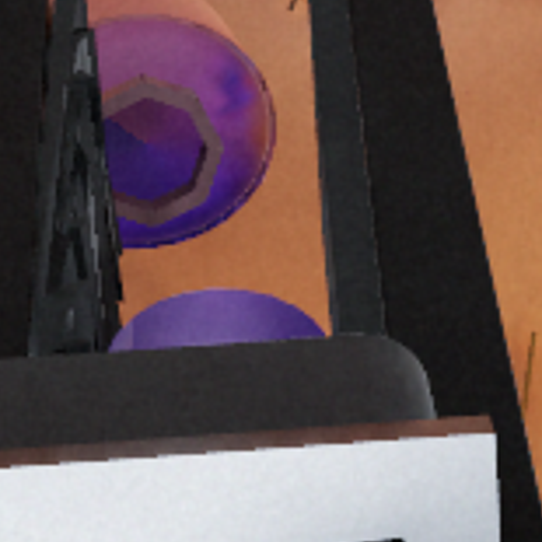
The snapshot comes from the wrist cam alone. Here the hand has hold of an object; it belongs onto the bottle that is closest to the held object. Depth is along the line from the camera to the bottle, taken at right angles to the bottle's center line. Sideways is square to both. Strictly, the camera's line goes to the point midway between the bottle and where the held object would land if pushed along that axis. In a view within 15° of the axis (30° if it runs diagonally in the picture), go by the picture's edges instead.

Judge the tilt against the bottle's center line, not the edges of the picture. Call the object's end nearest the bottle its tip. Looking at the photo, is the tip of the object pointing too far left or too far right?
It's pointing too far right.
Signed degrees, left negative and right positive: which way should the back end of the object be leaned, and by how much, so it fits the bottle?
+13°
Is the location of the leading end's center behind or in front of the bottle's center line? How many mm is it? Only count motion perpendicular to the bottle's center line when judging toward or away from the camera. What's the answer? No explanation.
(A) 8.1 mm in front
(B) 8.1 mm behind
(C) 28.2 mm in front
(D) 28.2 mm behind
B
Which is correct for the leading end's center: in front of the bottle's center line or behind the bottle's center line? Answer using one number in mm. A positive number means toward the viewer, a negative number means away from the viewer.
-8.1
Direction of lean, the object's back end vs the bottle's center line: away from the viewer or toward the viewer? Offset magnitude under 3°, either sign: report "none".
Away
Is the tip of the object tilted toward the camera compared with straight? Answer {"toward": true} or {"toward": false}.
{"toward": true}
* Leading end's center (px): (220, 359)
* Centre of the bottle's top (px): (149, 155)
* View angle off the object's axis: 43°
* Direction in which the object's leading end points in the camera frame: [-0.04, -0.59, 0.80]
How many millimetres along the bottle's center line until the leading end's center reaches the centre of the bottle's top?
Hard to tell when looking along the axis: roughly 31 to 54 mm. A look from the side would settle it.
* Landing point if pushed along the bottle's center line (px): (173, 237)
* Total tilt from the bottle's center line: 25°
